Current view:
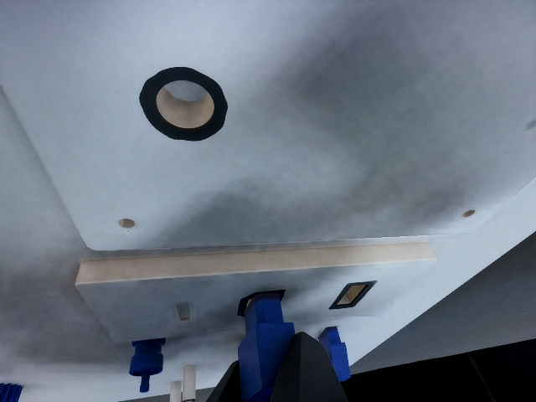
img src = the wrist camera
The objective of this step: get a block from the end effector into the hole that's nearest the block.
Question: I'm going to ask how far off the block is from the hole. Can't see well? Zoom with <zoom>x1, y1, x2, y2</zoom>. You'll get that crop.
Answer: <zoom>160, 202, 360, 402</zoom>
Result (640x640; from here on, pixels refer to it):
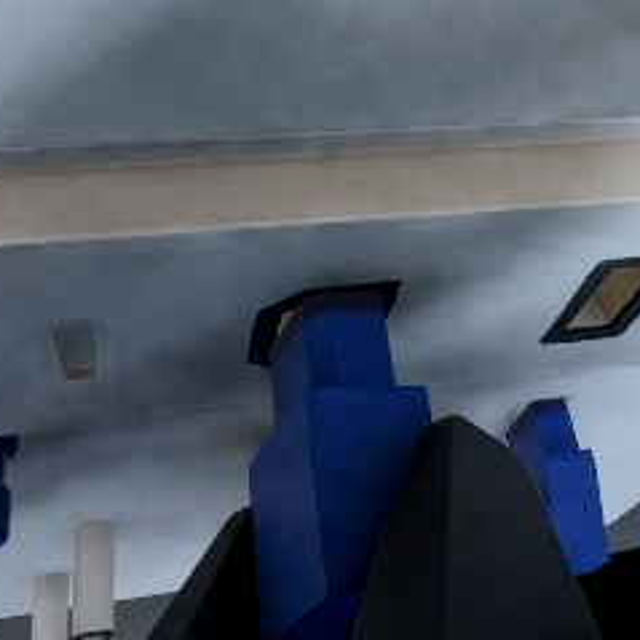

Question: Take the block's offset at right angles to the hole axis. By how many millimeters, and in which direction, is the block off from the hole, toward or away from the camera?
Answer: 8.8 mm toward the camera

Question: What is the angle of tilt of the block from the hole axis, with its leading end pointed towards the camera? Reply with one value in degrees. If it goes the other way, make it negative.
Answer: -1

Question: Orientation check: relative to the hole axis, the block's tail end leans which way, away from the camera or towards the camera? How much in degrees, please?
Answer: 1° towards
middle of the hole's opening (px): (319, 331)
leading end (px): (319, 326)
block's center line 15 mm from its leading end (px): (338, 477)
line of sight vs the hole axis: 68°
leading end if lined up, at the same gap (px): (323, 357)
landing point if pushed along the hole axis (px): (316, 300)
